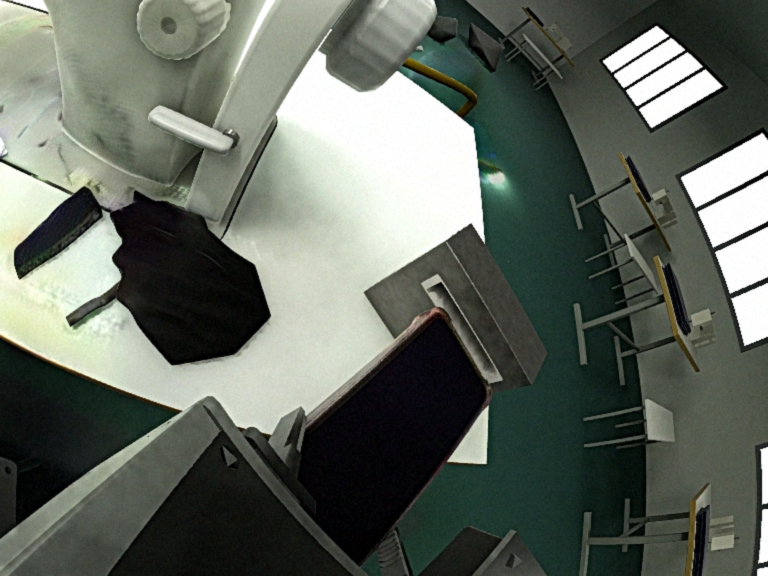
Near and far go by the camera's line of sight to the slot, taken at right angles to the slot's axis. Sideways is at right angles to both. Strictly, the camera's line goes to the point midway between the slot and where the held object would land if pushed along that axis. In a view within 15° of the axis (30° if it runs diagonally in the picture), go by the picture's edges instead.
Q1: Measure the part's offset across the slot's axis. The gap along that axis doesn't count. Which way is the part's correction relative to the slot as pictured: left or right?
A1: Left
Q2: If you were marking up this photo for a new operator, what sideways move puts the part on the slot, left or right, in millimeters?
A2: Left, 8.7 mm
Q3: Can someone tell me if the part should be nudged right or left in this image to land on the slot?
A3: It should be nudged left.
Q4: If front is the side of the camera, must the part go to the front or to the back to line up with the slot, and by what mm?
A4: To the front, 2.0 mm.
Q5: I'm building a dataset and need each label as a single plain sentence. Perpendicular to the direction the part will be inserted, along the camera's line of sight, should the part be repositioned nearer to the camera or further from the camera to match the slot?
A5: It should be repositioned nearer to the camera.
